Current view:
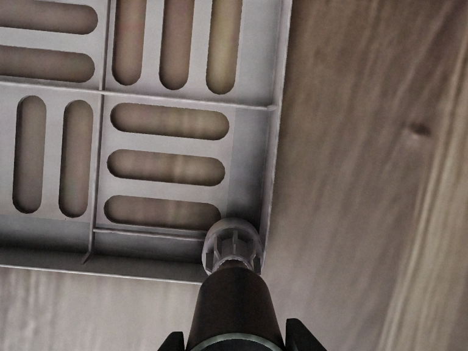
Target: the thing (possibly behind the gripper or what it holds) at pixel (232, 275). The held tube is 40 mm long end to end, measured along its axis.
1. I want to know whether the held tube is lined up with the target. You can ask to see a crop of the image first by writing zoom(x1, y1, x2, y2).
zoom(150, 211, 290, 351)
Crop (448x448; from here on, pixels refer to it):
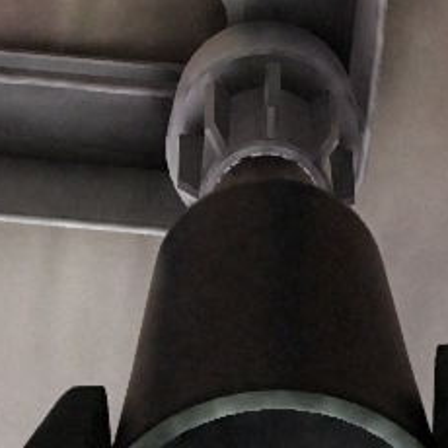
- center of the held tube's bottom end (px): (268, 277)
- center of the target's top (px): (265, 207)
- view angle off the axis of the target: 18 deg
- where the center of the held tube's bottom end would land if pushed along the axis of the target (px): (268, 248)
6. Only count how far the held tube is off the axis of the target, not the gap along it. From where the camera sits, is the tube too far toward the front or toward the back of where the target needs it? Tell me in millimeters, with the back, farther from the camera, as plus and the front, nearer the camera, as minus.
+4.3 mm
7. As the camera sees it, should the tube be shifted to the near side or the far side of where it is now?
the near side
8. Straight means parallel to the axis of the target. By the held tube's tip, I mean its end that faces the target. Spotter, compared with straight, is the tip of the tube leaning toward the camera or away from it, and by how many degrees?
Toward the camera, 8°
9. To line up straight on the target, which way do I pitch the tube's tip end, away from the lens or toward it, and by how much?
Away from the lens, 8°
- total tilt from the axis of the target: 8 deg
